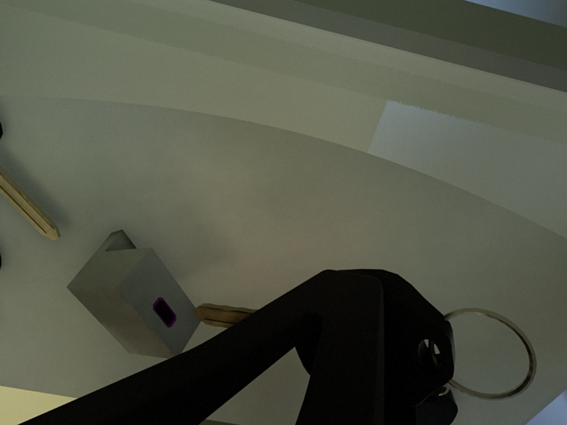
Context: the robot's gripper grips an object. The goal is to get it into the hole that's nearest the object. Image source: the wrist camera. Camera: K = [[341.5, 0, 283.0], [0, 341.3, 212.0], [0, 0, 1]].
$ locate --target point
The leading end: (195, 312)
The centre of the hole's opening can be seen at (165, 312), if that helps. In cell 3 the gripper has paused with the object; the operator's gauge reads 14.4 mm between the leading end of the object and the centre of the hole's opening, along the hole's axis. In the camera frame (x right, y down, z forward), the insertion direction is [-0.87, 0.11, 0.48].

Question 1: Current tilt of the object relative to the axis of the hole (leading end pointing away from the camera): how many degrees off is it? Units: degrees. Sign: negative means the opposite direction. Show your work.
If it were straight, the object would be seen about 47° from end-on
It's seen about 45° from end-on
Its tail end leans 47 - 45 = 2° closer to the camera, so its leading end points farther from the camera
Answer: 2
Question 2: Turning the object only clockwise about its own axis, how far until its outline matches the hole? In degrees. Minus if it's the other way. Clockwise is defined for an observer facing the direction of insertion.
-12
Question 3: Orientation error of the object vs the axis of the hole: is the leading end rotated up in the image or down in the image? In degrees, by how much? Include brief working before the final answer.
Leading end at (195, 312)
50 mm back along its center line: (335, 333)
If it were straight, that would be at (337, 318)
The difference has a component of 14.8 px down in the image
At about 4.04 px/mm, that's 14.8 / 4.04 = 3.7 mm
Its tail end leans asin(3.7 / 50) = 4° that way, so its leading end points up in the image
Answer: 4 degrees up
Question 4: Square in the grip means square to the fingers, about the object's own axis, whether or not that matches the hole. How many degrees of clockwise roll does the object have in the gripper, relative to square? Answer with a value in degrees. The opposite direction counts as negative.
12
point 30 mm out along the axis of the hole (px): (232, 315)
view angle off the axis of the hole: 42 degrees
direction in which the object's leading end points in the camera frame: [-0.85, 0.05, 0.52]
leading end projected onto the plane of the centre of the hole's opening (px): (165, 311)
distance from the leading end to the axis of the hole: 0.5 mm
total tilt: 4 degrees
